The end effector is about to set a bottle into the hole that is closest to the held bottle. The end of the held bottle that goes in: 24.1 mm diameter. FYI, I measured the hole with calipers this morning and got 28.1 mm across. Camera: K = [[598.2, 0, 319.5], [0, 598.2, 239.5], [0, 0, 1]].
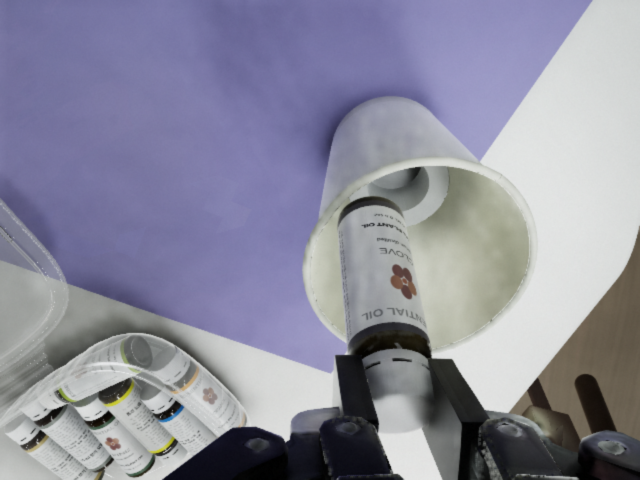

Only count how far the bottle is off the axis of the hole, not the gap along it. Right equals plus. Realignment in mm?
13.6 mm

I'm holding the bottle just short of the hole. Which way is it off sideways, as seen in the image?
Left.

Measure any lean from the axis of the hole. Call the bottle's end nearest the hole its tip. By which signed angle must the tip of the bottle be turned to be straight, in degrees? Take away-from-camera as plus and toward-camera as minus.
+11°

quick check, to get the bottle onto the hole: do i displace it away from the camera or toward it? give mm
away from the camera, 19.7 mm

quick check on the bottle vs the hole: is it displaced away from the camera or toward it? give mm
toward the camera, 19.7 mm

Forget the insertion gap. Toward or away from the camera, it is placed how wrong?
Too much toward the camera
